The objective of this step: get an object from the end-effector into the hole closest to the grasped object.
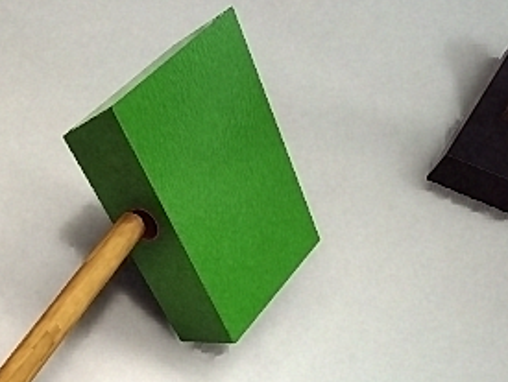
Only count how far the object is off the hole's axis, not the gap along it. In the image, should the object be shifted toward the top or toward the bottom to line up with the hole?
Toward the bottom
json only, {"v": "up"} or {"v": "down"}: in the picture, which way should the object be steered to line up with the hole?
{"v": "down"}
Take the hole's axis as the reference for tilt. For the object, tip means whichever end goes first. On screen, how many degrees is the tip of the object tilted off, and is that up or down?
7°, up
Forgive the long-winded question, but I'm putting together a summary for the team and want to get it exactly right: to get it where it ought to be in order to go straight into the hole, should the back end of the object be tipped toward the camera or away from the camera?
Away
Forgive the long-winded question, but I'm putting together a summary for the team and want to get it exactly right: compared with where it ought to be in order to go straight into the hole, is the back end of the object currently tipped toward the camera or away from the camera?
Toward
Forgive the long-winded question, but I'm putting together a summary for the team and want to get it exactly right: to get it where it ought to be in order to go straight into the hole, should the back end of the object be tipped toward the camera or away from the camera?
Away
